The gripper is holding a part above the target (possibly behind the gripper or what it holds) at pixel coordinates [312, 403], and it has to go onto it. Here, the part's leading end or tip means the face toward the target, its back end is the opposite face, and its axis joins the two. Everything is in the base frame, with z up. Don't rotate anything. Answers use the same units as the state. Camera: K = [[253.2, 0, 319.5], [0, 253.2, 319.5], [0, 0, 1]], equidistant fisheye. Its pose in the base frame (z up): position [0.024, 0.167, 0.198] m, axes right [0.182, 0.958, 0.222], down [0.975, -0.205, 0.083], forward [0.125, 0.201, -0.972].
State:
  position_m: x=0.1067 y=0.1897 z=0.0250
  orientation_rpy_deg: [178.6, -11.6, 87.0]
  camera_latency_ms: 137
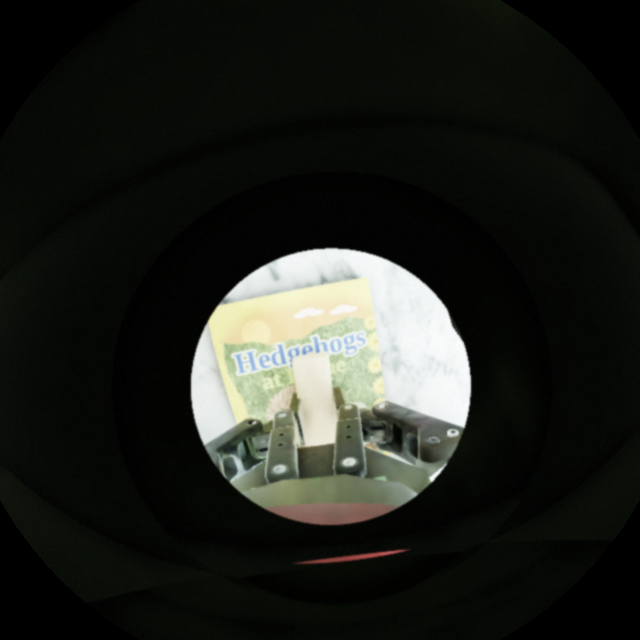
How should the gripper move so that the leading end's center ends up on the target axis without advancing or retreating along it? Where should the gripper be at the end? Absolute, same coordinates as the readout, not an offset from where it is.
x=0.1147 y=0.1871 z=0.0250
